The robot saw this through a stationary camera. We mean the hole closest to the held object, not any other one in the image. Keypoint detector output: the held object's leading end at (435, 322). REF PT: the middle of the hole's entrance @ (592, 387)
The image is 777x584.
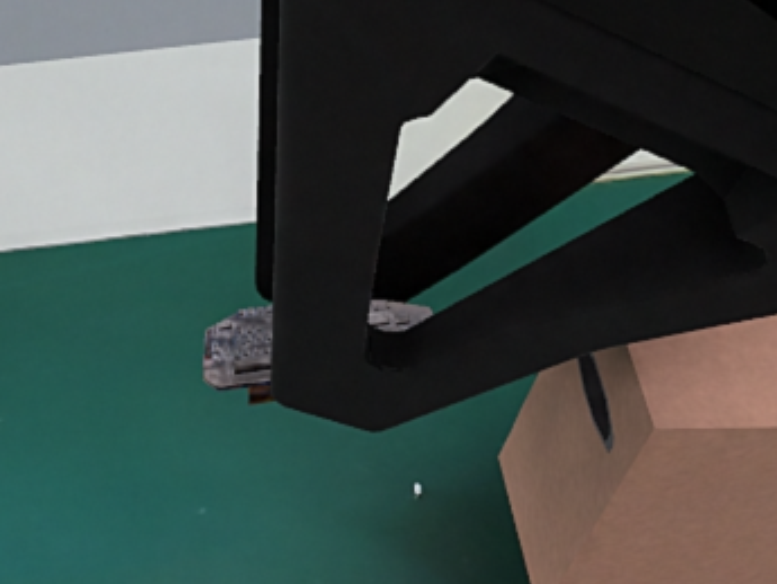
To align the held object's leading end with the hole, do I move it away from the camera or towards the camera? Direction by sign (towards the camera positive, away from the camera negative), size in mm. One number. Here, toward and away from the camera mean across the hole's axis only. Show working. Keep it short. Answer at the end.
Leading end at (435, 322), hole at (592, 387)
Gap along the axis ≈ 15.8 mm
Pushed straight in, it lands at (556, 324)
Its miss has a component of 37.0 px away from the camera
Scale that way ≈ 3.24 px/mm
Offset = 37.0 / 3.24 = 11.4 mm
Answer: 11.4
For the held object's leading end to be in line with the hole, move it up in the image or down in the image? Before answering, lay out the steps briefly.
Leading end at (435, 322), hole at (592, 387)
Gap along the axis ≈ 15.8 mm
Pushed straight in, it lands at (556, 324)
Its miss has a component of 62.5 px up in the image
Scale that way ≈ 8.25 px/mm
Offset = 62.5 / 8.25 = 7.6 mm
Answer: down
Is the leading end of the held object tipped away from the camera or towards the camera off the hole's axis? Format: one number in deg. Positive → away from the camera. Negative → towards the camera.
-9
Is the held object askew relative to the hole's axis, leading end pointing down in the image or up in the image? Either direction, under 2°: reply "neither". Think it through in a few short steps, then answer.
Leading end at (435, 322)
20 mm back along its center line: (271, 346)
If it were straight, that would be at (272, 320)
The difference has a component of 25.9 px down in the image
At about 8.55 px/mm, that's 25.9 / 8.55 = 3.0 mm
Its back end leans asin(3.0 / 20) = 9° that way, so its leading end points up in the image
Answer: up
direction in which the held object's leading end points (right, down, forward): [0.97, -0.16, 0.18]
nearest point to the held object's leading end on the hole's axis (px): (466, 387)
